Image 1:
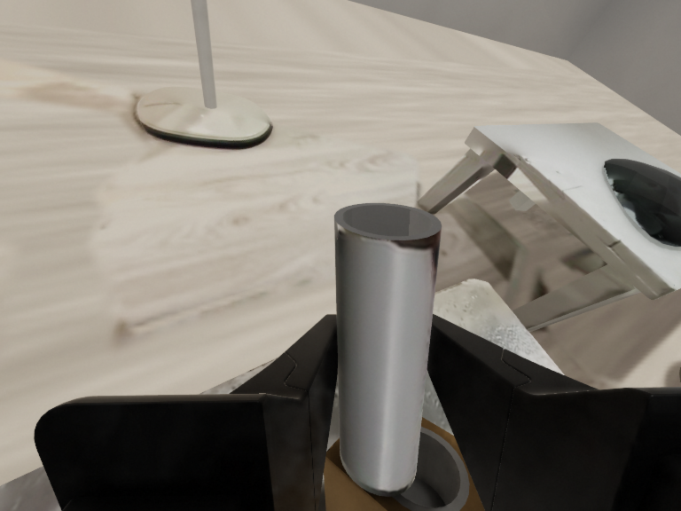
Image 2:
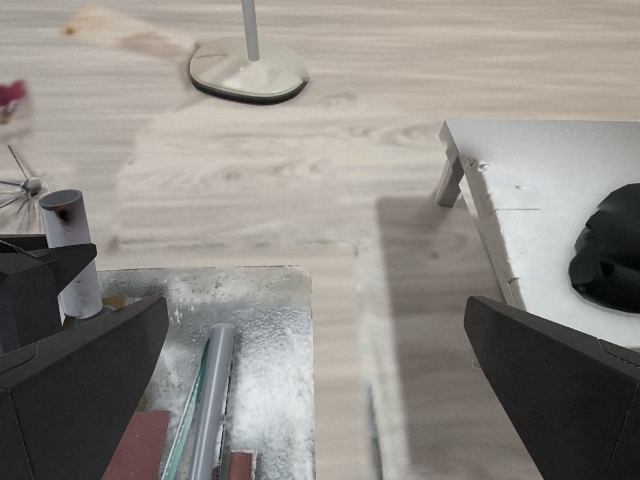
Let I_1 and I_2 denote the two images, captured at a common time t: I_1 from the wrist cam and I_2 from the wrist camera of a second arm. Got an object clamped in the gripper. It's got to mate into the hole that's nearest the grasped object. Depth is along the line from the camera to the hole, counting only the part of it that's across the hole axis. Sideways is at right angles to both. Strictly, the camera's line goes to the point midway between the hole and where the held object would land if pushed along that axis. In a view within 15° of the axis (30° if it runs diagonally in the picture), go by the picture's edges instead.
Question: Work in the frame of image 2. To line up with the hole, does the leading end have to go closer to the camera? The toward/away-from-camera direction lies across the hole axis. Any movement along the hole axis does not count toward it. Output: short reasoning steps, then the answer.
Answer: Image 2: leading end at (83, 309), hole at (94, 317)
Image 1: leading end at (376, 457), hole at (417, 463)
Let g be the gap along the axis, d the offset away from image 2's camera, and s the offset to the right in image 2
s ≈ -6.5 mm
In image 2 it looks 8.8 mm out along the axis: 0.86 g + 0.5 d + 0.01 s = 8.8
In image 1 it looks -16.3 mm across the axis (right is positive): -0.98 d + 0.2 s = -16.3
Solving: g = 1.4 mm, d = 15.3 mm
So: Yes

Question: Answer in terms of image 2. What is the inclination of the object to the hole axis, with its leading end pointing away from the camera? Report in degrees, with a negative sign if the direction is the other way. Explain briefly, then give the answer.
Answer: If it were straight, the object would be seen about 61° from end-on
It's seen about 60° from end-on
Its rear end leans 61 - 60 = 1° closer to the camera, so its leading end points farther from the camera
So: 1
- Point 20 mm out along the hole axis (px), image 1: (420, 427)
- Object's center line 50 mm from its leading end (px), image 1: (379, 359)
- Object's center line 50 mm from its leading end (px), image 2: (73, 257)
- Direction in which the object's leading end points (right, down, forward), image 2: [-0.07, 0.92, 0.38]
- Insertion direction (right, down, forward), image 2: [-0.06, 0.93, 0.37]
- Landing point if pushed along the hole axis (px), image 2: (83, 310)
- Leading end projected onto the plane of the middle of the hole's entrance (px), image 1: (376, 459)

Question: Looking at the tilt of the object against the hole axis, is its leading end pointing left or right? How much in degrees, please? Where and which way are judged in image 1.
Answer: Left, 1 deg

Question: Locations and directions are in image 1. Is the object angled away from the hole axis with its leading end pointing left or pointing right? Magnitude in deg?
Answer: Left, 1 deg
